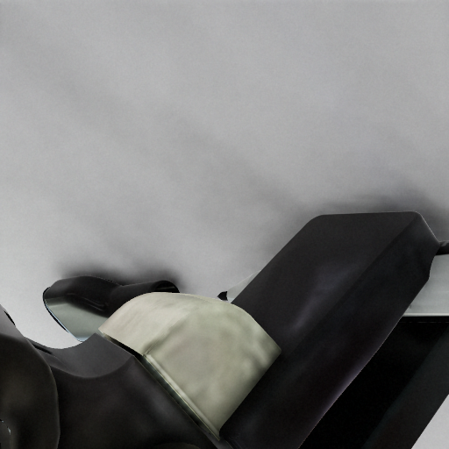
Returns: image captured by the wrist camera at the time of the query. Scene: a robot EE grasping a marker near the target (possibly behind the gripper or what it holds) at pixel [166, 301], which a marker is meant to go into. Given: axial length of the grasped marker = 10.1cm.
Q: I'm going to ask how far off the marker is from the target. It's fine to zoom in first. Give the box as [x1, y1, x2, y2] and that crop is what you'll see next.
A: [60, 200, 240, 380]
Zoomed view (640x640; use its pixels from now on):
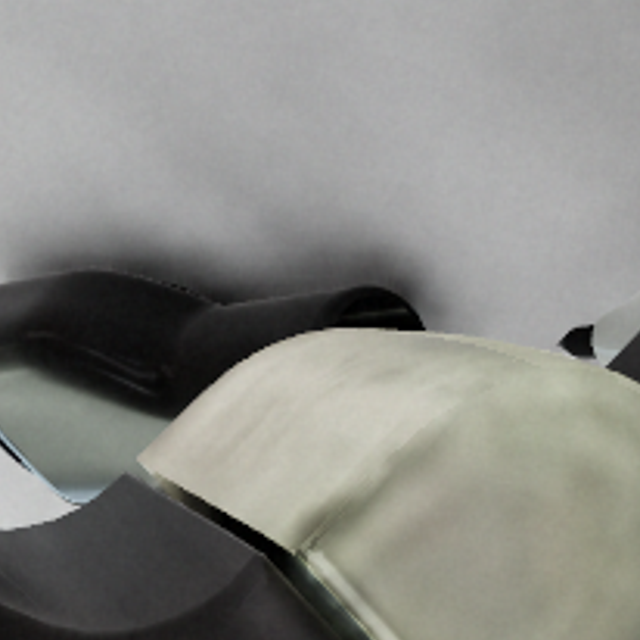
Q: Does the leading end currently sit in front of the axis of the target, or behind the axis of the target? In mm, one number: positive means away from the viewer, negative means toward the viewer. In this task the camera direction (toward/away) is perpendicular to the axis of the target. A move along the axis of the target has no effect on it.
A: -3.4
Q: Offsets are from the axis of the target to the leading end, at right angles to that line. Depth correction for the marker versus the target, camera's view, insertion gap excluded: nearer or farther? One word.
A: farther
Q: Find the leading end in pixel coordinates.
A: (556, 344)
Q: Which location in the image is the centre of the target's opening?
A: (378, 359)
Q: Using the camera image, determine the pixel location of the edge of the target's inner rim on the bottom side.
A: (383, 425)
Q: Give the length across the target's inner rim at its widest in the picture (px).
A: 128 px
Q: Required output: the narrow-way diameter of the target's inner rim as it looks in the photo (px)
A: 97 px
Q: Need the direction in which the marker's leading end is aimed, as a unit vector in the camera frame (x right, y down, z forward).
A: [-0.63, 0.15, 0.76]
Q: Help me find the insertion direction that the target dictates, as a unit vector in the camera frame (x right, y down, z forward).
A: [-0.72, 0.17, 0.67]
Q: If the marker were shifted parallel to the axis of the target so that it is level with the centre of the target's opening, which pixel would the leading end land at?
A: (339, 366)
